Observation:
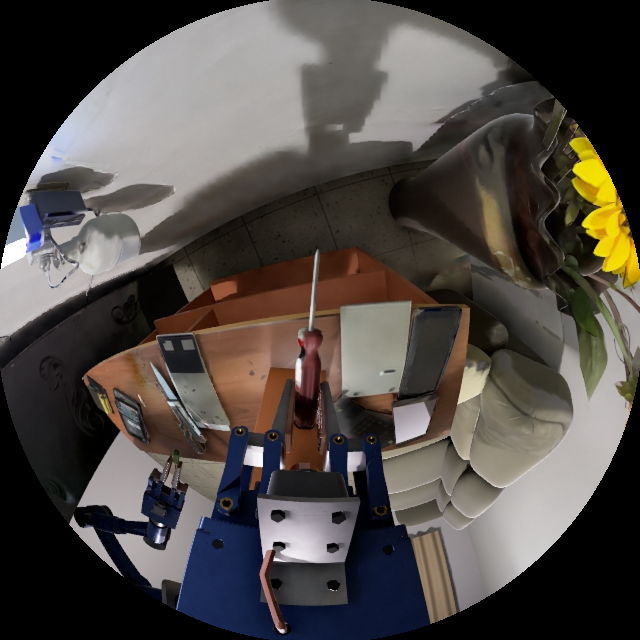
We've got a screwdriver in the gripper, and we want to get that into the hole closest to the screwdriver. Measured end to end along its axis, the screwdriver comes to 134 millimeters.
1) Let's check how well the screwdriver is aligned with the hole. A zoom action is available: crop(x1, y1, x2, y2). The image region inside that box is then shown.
crop(240, 350, 360, 470)
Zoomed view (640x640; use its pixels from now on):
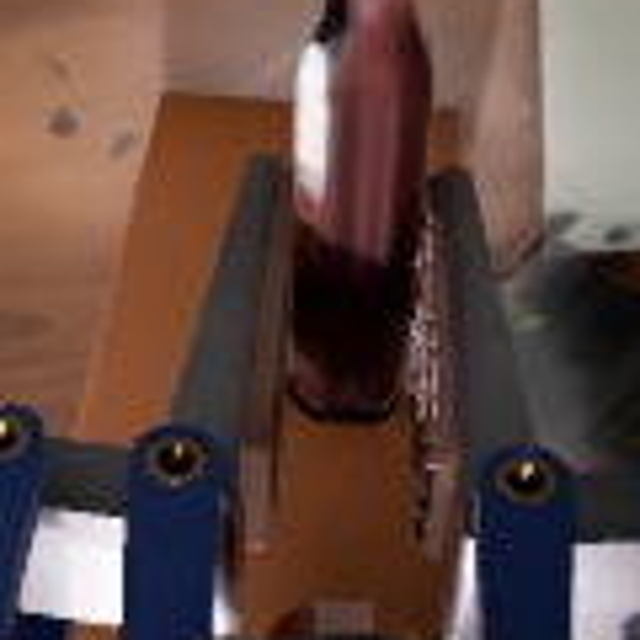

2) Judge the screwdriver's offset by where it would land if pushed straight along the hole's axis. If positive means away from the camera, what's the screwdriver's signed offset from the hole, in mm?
-4.1 mm

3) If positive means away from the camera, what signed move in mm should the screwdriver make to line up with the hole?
+4.1 mm

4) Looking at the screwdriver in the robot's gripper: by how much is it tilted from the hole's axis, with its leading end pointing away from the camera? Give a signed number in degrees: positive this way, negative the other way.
-5
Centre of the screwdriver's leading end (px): (348, 373)
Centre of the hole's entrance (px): (350, 371)
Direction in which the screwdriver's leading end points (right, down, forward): [-0.08, 0.93, 0.35]
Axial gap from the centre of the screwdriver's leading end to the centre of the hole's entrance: 4.6 mm
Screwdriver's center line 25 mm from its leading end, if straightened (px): (353, 266)
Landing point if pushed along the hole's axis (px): (347, 390)
